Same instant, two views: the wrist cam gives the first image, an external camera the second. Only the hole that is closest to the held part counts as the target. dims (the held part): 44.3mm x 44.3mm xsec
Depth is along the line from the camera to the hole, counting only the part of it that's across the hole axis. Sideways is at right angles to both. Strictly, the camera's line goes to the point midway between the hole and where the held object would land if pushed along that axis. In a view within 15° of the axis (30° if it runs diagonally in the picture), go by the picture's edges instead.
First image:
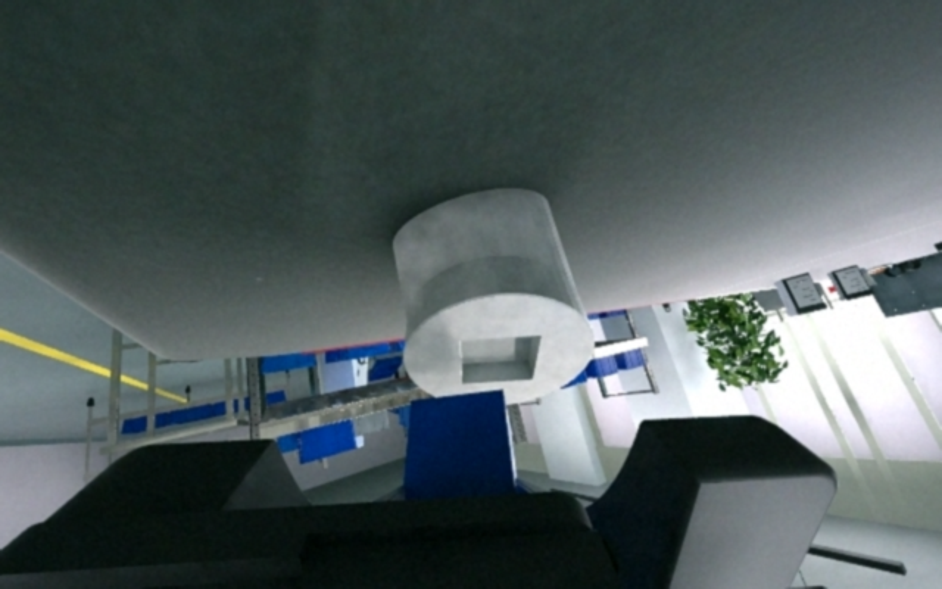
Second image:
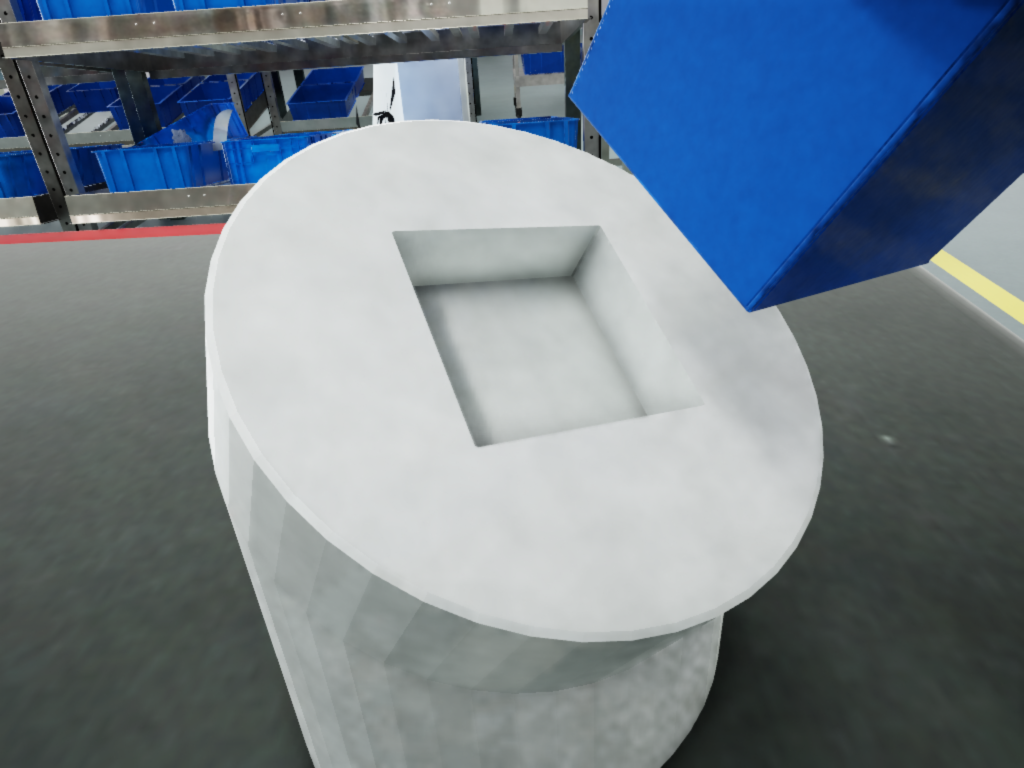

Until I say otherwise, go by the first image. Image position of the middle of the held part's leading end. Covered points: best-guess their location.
(464, 415)

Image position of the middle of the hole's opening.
(499, 361)

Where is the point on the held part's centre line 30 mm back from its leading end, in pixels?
(466, 479)

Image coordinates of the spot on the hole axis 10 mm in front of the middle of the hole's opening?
(501, 376)

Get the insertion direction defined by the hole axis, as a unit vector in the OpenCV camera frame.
[-0.05, -0.70, 0.71]

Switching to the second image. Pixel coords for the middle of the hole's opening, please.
(548, 318)

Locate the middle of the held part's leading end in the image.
(751, 182)

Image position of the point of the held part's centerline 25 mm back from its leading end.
(864, 24)

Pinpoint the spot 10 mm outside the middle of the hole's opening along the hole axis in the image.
(569, 279)

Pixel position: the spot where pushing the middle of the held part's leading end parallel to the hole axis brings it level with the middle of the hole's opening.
(652, 319)

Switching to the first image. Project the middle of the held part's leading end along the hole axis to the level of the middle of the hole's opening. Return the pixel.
(462, 361)

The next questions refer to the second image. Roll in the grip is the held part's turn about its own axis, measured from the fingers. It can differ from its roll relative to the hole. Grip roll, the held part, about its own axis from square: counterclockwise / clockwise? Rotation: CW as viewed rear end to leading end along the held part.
Counterclockwise

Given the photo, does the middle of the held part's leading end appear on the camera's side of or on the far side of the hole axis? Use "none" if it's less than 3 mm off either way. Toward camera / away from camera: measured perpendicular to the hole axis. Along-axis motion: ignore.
Far side

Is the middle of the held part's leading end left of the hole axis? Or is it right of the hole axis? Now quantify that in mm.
Right, 16 mm

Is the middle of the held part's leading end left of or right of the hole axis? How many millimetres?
Right, 16 mm

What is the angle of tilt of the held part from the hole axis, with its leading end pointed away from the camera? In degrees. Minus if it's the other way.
-1

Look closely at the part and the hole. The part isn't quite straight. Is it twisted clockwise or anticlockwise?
anticlockwise

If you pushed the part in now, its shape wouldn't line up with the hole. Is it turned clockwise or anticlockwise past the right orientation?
It's turned anticlockwise past it.

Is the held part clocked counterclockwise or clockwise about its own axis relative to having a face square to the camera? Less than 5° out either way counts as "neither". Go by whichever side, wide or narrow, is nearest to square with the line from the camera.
Clockwise
